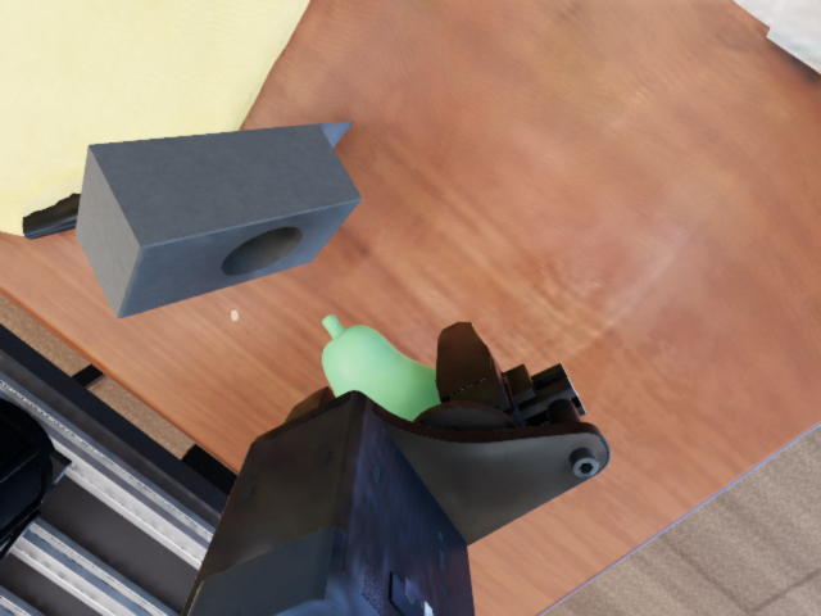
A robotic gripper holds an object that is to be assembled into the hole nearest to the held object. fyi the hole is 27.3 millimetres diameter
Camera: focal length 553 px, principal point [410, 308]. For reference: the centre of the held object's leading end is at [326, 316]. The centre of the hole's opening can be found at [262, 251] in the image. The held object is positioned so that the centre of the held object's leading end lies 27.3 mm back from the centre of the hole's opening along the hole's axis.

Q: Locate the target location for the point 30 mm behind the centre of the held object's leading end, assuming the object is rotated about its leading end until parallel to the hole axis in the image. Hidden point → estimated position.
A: [374, 403]
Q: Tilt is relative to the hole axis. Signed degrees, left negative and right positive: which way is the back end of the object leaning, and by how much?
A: +6°
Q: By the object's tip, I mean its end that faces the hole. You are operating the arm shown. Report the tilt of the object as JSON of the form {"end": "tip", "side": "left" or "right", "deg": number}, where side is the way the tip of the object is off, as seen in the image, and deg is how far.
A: {"end": "tip", "side": "left", "deg": 6}
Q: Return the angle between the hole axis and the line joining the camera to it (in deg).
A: 70°
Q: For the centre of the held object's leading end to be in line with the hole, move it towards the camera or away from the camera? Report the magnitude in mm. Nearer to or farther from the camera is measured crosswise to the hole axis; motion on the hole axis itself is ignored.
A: towards, 1 mm
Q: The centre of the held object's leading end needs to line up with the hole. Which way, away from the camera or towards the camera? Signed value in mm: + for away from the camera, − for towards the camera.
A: -1
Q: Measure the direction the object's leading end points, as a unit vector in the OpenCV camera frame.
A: [-0.58, -0.81, 0.03]
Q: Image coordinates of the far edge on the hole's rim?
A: [270, 264]
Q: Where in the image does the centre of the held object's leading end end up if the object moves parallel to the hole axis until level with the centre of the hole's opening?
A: [285, 242]
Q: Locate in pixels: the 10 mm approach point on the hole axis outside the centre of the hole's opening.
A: [278, 279]
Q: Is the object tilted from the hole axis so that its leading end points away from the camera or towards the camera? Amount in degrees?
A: towards, 5°
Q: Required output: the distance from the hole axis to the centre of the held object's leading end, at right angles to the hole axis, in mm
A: 7 mm
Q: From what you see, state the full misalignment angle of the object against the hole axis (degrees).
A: 8°
